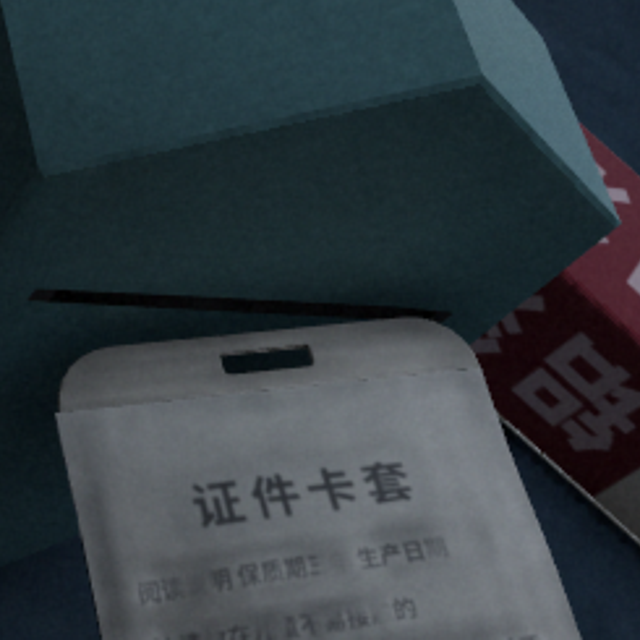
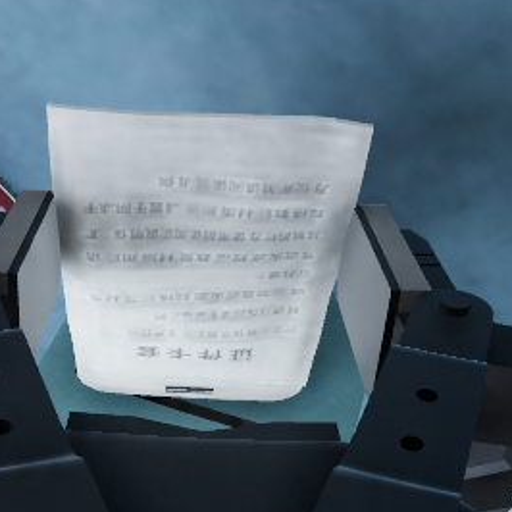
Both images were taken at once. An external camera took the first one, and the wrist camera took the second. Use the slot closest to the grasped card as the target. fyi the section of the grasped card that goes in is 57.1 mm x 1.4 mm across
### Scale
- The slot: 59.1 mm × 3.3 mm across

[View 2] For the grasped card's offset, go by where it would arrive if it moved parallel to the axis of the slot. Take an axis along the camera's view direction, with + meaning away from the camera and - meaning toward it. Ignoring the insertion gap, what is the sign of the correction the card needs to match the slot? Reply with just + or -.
-
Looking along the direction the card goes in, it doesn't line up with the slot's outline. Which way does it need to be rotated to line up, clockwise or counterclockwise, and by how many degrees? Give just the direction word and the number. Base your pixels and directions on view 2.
clockwise 18
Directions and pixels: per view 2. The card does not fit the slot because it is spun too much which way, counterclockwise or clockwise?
counterclockwise
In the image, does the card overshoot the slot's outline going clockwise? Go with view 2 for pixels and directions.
No.
